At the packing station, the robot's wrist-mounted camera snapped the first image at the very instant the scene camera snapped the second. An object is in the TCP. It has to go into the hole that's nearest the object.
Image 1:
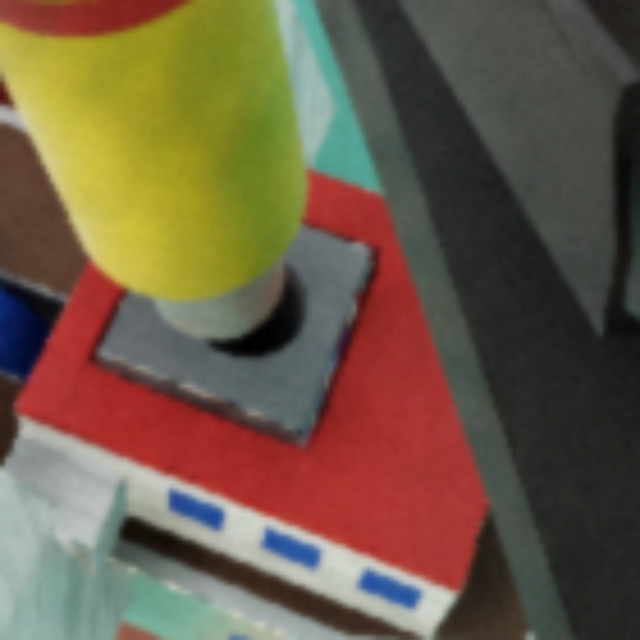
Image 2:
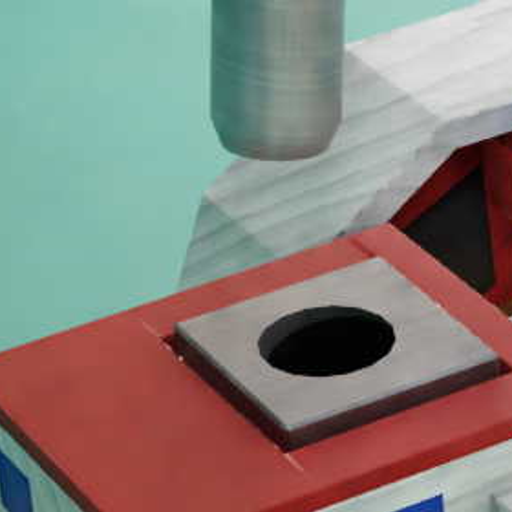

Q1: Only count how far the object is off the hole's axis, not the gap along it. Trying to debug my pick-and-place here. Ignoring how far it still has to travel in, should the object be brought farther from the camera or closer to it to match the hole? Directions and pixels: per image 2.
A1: Closer
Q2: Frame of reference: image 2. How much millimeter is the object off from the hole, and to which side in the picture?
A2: 3.8 mm to the left
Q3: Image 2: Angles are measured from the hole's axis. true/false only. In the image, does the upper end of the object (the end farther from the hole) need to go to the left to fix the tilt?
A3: true
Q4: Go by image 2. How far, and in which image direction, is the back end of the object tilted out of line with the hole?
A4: 6° to the right
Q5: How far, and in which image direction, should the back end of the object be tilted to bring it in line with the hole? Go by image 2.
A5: 6° to the left
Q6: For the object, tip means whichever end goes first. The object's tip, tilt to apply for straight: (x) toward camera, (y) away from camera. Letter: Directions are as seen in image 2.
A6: y
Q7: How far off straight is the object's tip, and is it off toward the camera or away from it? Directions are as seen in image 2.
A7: 9°, toward the camera
